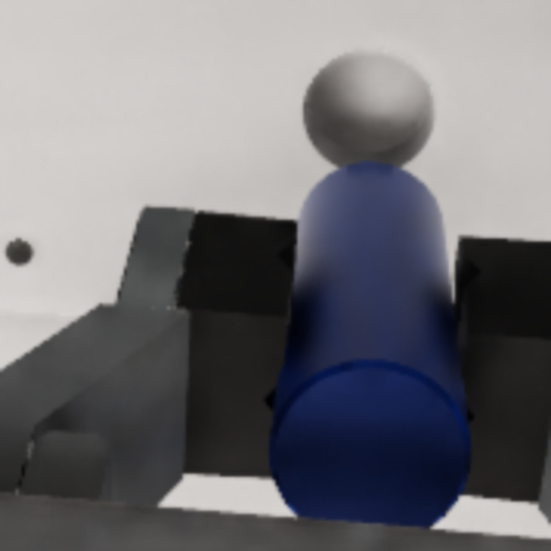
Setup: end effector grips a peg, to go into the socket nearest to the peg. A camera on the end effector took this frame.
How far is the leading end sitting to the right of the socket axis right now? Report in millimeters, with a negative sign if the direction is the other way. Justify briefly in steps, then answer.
Leading end at (370, 230), socket at (369, 112)
Gap along the axis ≈ 35.8 mm
Pushed straight in, it lands at (366, 113)
Its miss has a component of 2.4 px to the left
Scale that way ≈ 7.64 px/mm
Offset = 2.4 / 7.64 = 0.3 mm
=> -0.3
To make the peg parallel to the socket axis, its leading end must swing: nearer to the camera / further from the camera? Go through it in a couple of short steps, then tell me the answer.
If it were straight, the peg would be seen about 25° from end-on
It's seen about 21° from end-on
Its rear end leans 25 - 21 = 4° nearer to the camera, so its leading end points further from the camera
=> Nearer
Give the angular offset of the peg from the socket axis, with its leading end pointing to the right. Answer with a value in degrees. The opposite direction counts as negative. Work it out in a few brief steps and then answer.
Leading end at (370, 230)
30 mm back along its center line: (370, 351)
If it were straight, that would be at (374, 372)
The difference has a component of 3.8 px to the left
At about 11.0 px/mm, that's 3.8 / 11.0 = 0.3 mm
Its rear end leans asin(0.3 / 30) = 1° that way, so its leading end points to the right
=> 1
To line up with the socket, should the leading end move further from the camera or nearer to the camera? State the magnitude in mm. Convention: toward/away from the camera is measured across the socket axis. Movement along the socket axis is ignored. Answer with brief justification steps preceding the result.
Leading end at (370, 230), socket at (369, 112)
Gap along the axis ≈ 35.8 mm
Pushed straight in, it lands at (366, 113)
Its miss has a component of 1.0 px further from the camera
Scale that way ≈ 7.18 px/mm
Offset = 1.0 / 7.18 = 0.1 mm
=> Nearer, 0.1 mm
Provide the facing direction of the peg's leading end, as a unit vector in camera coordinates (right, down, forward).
[0.02, -0.19, 0.98]
